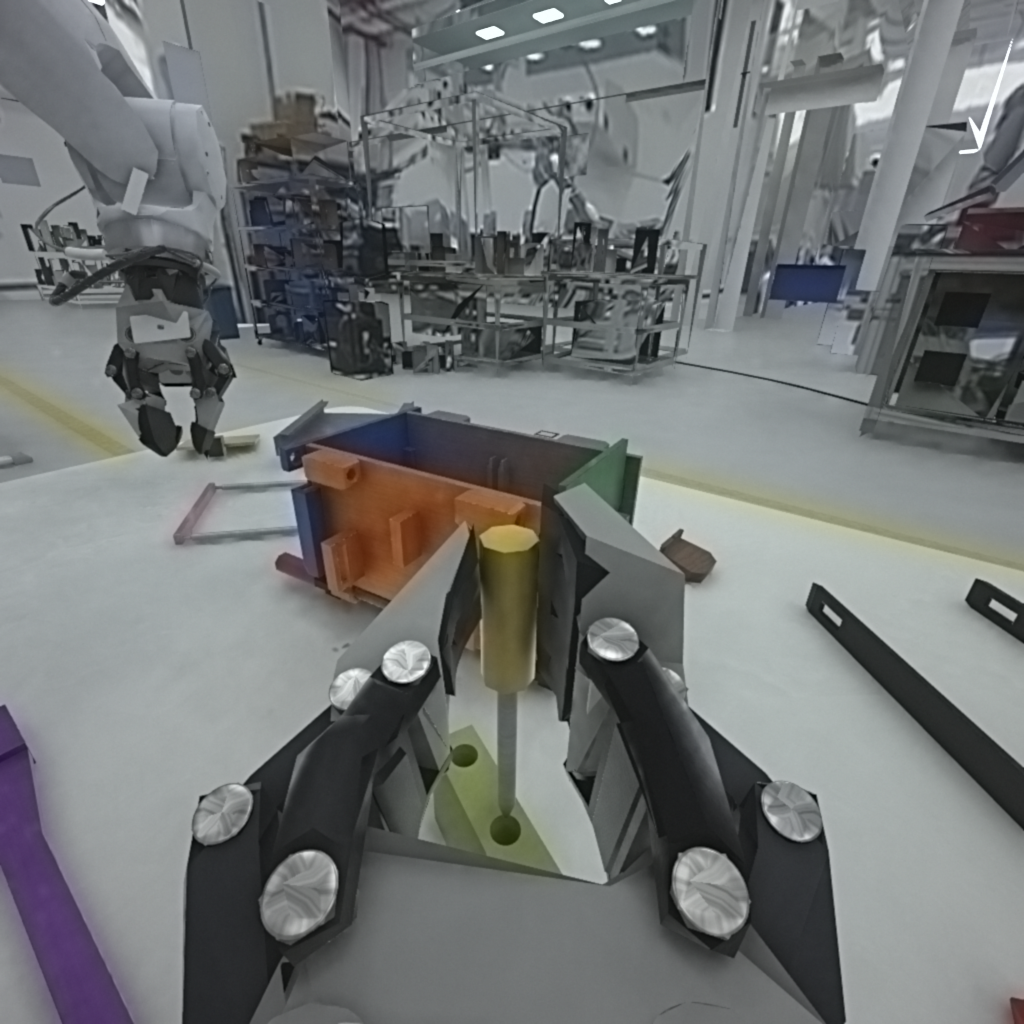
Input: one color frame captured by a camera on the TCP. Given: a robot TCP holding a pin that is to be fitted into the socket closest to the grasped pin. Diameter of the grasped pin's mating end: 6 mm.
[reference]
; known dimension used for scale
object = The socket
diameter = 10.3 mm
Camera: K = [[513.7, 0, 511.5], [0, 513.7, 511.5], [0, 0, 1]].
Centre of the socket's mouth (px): (505, 829)
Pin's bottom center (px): (506, 815)
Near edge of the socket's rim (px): (504, 845)
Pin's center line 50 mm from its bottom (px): (507, 702)
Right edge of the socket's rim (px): (521, 830)
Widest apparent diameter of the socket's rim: 32 px
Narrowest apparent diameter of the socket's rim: 31 px
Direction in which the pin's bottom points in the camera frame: [-0.01, 0.91, 0.42]
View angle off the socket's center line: 33 degrees
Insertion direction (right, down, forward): [-0.03, 0.90, 0.43]
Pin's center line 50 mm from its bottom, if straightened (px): (510, 704)
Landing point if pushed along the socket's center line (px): (506, 818)
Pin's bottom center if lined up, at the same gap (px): (505, 826)
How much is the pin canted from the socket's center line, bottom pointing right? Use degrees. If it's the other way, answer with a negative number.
1
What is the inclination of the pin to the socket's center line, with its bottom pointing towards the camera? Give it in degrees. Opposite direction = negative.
1
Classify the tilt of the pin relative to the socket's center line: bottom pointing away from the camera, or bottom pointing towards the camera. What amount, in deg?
Towards, 1 degree
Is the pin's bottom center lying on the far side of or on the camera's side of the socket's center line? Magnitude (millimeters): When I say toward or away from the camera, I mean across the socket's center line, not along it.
Far side, 3.7 mm
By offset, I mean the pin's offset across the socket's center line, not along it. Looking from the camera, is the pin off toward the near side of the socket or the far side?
Far side
